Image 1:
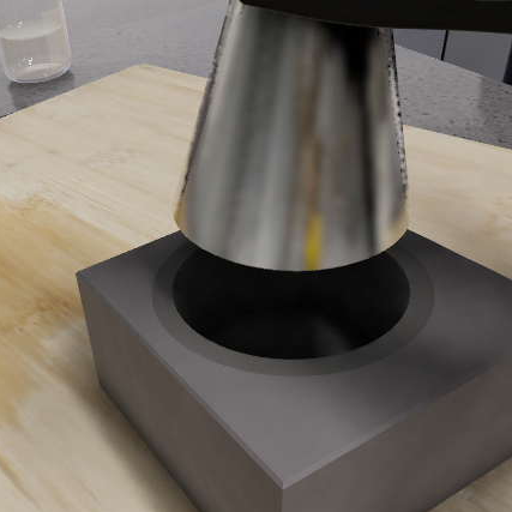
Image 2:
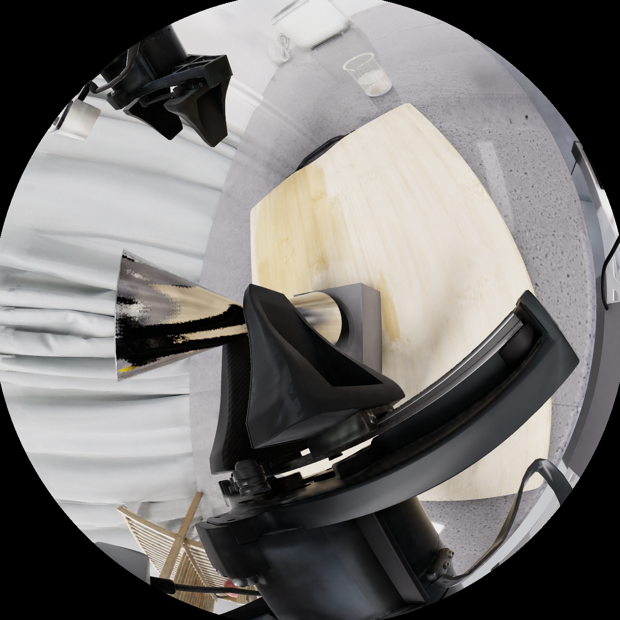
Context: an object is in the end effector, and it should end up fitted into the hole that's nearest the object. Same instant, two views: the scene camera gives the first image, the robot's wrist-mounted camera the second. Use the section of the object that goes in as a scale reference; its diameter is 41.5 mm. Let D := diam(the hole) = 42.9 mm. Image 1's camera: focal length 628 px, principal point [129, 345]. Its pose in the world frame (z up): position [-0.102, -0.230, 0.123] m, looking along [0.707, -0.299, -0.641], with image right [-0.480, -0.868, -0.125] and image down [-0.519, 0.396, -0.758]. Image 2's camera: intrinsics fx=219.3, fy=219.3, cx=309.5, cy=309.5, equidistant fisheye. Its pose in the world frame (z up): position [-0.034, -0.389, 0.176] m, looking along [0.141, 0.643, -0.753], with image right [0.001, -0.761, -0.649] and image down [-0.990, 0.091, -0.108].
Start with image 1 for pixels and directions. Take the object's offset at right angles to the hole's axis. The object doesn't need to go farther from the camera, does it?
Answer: No, it doesn't.
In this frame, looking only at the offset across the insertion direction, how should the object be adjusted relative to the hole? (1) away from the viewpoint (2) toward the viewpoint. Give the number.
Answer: 2
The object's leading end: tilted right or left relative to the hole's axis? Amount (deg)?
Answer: 3° left
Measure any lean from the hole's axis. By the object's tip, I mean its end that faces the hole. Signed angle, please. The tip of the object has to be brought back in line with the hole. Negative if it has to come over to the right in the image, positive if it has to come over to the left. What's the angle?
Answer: -3°
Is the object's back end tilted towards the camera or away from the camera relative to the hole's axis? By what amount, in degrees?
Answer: 1° towards
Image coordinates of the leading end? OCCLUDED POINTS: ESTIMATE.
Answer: [287, 204]
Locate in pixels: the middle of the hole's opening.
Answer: [286, 282]
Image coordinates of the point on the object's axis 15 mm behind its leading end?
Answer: [295, 123]
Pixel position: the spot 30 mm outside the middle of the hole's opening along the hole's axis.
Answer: [293, 125]
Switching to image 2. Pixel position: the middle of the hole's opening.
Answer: [322, 331]
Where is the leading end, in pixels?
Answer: [314, 323]
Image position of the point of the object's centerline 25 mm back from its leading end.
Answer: [287, 322]
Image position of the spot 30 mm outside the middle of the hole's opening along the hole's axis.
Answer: [293, 329]
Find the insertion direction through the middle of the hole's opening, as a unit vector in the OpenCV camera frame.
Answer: [0.65, 0.11, 0.75]
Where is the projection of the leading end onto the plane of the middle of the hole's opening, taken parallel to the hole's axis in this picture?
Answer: [326, 324]
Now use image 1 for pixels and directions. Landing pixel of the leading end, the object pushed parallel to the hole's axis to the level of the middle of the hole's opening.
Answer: [284, 266]
